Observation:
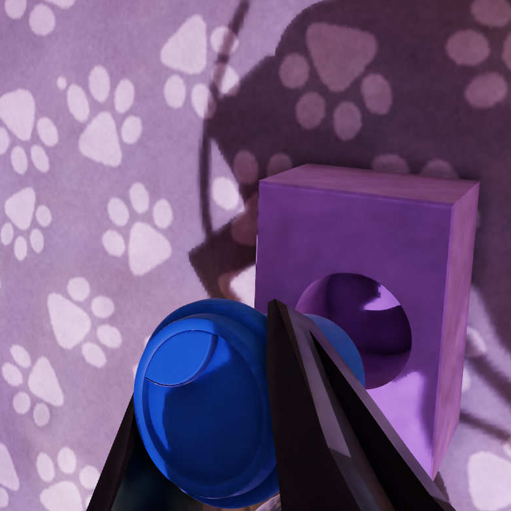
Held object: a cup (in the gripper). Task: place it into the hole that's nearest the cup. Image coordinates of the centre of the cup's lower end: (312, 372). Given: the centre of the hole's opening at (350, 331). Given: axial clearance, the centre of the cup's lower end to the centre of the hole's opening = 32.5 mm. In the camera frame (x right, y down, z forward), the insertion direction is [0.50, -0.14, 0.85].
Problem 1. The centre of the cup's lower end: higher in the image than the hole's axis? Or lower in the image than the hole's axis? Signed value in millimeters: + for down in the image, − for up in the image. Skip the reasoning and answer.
-1.2
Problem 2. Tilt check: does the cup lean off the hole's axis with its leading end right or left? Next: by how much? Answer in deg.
Right, 8°
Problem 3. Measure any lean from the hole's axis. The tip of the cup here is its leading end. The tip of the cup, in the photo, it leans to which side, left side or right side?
right
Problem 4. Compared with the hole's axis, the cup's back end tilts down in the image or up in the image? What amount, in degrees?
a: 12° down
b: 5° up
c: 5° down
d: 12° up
d
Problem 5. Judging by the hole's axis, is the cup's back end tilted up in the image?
Yes
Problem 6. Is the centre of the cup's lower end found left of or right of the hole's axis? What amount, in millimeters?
Right, 1.6 mm
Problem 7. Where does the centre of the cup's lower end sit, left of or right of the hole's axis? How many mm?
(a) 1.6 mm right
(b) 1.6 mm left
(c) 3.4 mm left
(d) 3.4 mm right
a
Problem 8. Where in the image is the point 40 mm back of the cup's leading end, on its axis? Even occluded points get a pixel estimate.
(212, 402)
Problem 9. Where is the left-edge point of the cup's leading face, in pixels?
(263, 359)
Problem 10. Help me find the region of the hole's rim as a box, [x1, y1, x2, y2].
[293, 272, 411, 389]
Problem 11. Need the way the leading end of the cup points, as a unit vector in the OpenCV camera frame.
[0.61, 0.07, 0.79]
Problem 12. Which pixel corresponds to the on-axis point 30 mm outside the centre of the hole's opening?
(310, 372)
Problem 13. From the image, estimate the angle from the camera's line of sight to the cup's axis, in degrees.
29°
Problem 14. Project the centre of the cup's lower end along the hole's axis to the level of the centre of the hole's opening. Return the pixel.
(356, 328)
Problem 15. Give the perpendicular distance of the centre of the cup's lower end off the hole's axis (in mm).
2.0 mm
